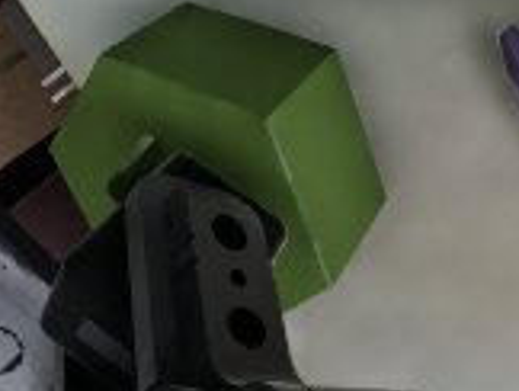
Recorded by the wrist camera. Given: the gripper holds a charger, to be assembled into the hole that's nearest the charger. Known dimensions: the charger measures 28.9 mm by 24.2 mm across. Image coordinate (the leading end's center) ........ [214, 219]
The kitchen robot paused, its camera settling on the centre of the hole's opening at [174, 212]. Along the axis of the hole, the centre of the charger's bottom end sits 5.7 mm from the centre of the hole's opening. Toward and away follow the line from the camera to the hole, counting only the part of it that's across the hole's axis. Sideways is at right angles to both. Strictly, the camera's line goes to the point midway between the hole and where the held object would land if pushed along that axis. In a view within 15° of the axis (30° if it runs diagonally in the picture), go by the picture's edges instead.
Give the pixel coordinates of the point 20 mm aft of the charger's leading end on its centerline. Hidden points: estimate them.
[171, 274]
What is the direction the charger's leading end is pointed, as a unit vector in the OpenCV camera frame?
[0.46, -0.42, 0.78]
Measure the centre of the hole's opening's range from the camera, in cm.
15.0 cm
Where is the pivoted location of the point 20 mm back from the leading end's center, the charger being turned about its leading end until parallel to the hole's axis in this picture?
[159, 278]
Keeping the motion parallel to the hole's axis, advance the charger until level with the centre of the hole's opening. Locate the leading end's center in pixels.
[228, 204]
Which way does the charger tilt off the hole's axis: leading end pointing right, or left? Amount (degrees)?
Left, 3 degrees
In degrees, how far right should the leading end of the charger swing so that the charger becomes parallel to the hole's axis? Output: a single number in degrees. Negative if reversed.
3
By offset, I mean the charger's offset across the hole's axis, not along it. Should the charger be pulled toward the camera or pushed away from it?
pushed
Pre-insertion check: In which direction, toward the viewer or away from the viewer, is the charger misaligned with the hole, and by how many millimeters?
Toward the viewer, 16.0 mm
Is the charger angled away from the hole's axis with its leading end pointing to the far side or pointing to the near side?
Far side
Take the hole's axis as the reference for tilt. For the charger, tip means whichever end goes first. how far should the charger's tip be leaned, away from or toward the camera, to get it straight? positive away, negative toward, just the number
-10°
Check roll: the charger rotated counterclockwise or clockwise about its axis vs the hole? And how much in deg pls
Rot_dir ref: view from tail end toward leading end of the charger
Counterclockwise, 10 degrees
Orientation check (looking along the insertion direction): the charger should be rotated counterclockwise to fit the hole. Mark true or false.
False
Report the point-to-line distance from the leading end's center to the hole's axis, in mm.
17.7 mm
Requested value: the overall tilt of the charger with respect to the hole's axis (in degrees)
11 degrees
